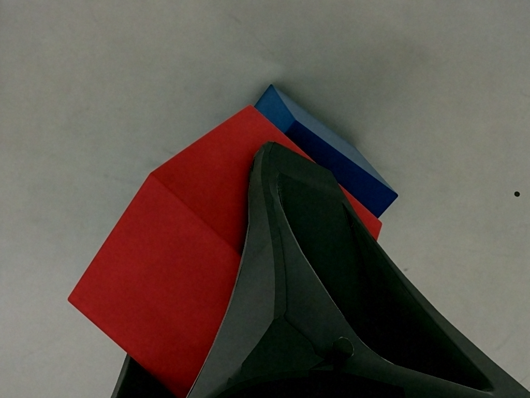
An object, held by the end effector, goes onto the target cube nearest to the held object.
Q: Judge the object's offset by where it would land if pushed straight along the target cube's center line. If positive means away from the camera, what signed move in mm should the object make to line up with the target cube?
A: +16.2 mm
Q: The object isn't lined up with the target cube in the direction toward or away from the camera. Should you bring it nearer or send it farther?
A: Farther
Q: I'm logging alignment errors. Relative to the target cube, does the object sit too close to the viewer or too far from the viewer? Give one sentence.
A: It sits too close to the viewer.
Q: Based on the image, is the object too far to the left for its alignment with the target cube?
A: Yes
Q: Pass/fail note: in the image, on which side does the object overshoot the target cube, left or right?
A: Left
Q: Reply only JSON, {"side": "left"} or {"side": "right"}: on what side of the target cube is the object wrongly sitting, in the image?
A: {"side": "left"}
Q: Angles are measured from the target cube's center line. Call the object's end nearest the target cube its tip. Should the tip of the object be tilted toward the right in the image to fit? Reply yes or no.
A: no
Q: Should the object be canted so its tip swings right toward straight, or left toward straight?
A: Left
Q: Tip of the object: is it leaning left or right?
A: Right.
